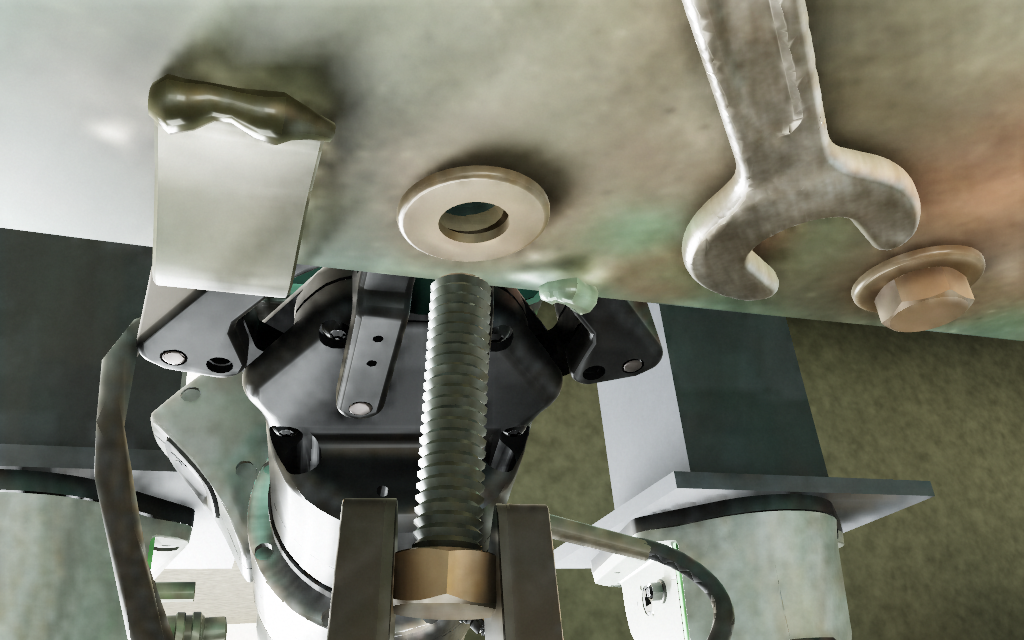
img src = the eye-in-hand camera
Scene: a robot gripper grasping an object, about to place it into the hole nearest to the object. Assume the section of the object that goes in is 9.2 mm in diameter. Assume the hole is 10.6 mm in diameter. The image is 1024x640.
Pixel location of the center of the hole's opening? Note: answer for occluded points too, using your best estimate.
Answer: x=474, y=222
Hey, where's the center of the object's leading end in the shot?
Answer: x=461, y=285
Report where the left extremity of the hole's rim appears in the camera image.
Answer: x=438, y=225
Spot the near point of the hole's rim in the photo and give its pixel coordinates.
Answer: x=473, y=201
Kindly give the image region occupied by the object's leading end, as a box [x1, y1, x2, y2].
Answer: [430, 269, 491, 299]
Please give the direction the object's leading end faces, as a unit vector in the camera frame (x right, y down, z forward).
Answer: [0.02, -0.89, 0.46]
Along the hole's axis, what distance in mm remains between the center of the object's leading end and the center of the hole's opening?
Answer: 11.4 mm
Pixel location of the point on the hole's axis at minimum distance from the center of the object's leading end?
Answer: x=478, y=285
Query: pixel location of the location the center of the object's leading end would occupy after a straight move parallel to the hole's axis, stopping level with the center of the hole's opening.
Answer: x=457, y=222
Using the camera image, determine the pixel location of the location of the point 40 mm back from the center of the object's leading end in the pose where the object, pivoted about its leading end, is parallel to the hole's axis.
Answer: x=477, y=556
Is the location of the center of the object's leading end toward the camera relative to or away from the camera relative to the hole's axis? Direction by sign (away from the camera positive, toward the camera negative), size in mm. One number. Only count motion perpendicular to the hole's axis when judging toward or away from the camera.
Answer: -0.5
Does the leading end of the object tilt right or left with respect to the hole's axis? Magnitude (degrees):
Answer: Right, 6 deg
